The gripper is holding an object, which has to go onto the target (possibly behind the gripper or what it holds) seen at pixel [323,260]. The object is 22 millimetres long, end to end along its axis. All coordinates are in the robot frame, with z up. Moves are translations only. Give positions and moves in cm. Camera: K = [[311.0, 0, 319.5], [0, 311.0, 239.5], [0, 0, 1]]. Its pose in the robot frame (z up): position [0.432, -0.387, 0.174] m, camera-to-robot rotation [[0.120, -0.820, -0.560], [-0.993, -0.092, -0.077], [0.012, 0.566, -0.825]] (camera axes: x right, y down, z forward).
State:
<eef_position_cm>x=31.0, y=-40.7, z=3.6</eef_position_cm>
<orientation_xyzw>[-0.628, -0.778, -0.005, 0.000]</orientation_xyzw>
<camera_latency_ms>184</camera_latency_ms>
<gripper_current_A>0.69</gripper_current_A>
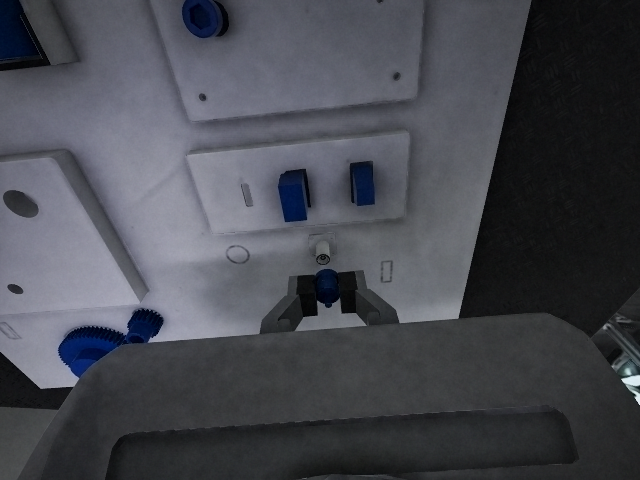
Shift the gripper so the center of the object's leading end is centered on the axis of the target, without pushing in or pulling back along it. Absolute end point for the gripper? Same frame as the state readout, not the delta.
x=31.4, y=-40.5, z=3.6

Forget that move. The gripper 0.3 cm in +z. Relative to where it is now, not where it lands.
x=0.0, y=0.0, z=0.3
